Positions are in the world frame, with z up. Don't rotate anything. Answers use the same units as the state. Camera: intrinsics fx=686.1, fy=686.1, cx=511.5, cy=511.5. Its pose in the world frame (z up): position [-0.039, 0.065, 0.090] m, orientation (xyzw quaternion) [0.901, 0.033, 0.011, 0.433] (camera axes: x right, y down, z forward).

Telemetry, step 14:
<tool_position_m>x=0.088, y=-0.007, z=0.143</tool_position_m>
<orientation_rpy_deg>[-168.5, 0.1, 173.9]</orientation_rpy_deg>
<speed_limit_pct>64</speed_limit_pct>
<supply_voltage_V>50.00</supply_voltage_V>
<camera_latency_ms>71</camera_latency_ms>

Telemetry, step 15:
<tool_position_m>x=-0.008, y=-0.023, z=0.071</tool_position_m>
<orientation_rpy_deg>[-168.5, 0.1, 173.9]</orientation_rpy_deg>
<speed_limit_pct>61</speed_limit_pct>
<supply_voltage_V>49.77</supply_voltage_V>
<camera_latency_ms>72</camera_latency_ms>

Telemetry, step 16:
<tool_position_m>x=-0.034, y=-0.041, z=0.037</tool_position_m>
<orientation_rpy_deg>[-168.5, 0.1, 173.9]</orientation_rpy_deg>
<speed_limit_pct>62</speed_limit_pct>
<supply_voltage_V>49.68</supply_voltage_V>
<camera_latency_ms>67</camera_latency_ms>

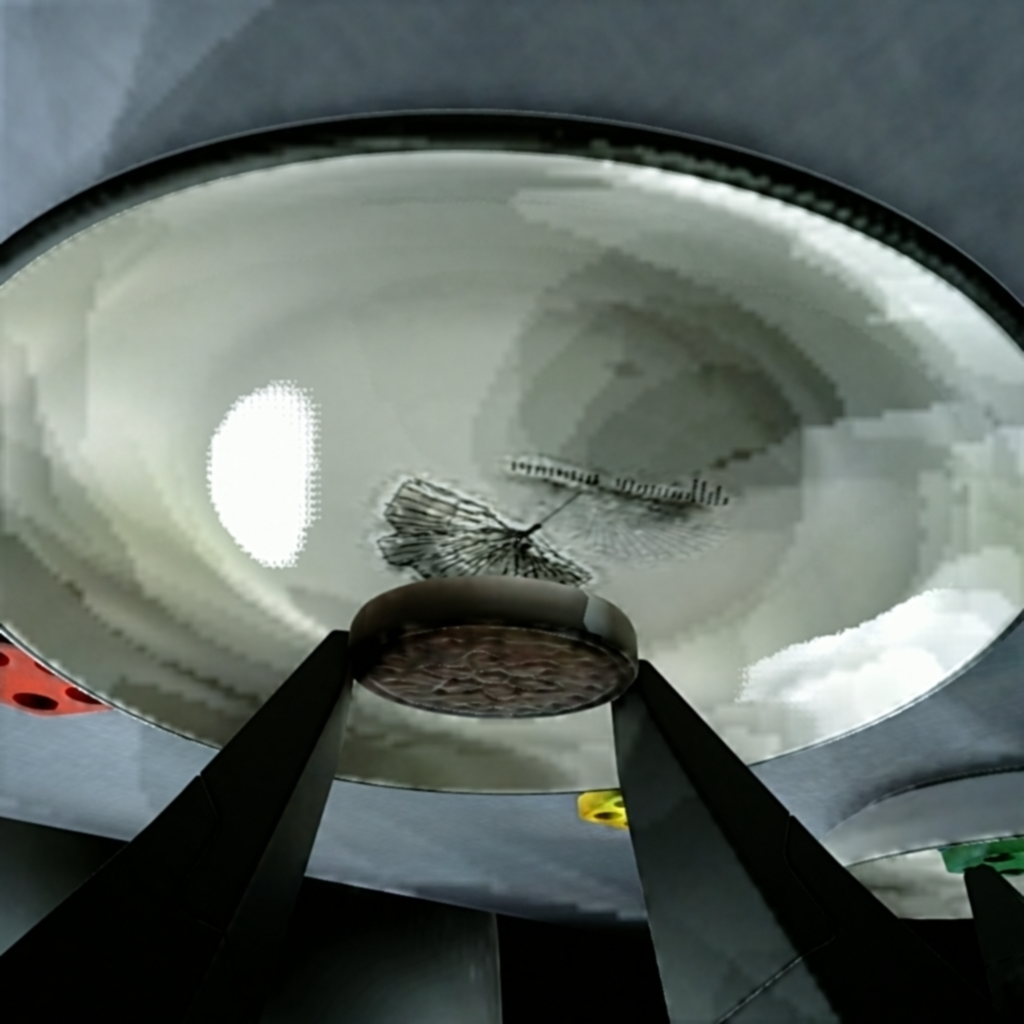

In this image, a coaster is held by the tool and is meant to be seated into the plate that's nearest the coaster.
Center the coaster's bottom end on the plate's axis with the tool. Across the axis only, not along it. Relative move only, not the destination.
x=0.001, y=-0.009, z=0.000
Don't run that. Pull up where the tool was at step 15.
x=-0.008, y=-0.023, z=0.071
